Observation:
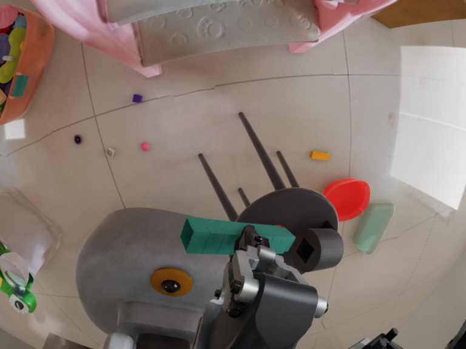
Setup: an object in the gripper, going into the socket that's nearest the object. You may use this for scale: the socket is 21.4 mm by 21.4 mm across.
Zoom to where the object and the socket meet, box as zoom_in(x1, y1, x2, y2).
zoom_in(230, 180, 330, 280)
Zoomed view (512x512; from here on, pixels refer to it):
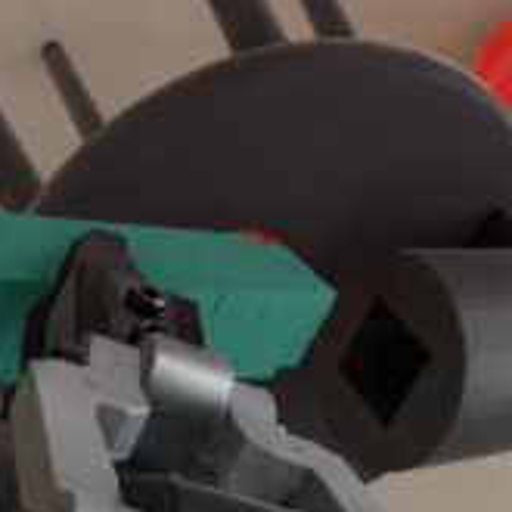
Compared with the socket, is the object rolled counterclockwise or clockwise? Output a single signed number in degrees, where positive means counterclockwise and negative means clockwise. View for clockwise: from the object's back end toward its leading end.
+3
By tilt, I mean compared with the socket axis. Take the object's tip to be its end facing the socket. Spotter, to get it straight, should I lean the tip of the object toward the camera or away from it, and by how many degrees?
Toward the camera, 9°
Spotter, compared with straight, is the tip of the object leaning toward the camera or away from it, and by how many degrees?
Away from the camera, 9°
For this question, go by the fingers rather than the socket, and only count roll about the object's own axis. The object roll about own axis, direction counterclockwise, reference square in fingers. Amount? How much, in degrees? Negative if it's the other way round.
+1
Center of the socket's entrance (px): (382, 361)
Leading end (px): (290, 305)
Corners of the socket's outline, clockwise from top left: (377, 294), (431, 354), (386, 429), (337, 367)
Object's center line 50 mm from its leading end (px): (101, 300)
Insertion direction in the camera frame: [0.90, 0.15, 0.40]
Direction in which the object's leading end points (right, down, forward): [0.82, 0.21, 0.53]
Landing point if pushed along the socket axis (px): (381, 303)
